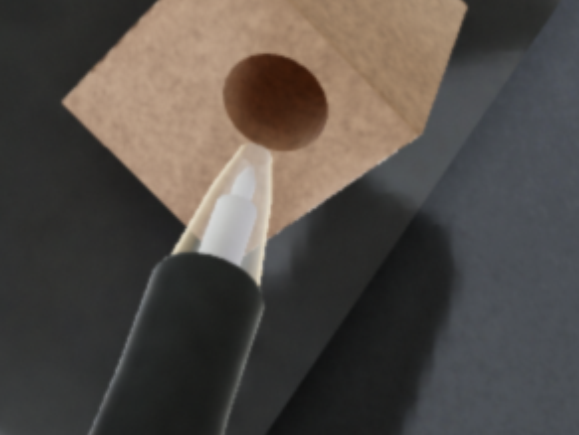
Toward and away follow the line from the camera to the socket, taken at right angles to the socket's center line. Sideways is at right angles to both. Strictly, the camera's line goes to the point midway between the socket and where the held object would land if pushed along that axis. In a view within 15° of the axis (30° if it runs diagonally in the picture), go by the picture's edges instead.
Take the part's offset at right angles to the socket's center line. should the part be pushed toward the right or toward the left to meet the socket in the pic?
toward the left
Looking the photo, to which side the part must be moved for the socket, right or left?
Left
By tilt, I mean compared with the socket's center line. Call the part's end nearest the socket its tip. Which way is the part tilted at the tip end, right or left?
Left
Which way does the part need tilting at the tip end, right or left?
Right
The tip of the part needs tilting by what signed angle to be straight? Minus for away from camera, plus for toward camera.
-14°
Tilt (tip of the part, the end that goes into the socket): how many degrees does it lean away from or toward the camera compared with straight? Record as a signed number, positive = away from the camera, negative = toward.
-14°
